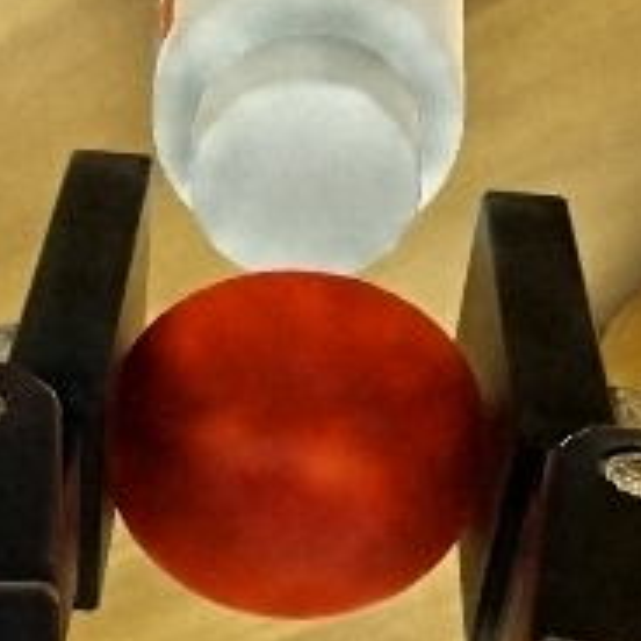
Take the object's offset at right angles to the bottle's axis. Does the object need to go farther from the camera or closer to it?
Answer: Closer to the camera, by 2.6 mm.
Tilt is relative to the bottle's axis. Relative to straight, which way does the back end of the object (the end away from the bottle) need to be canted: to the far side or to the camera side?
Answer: Far side
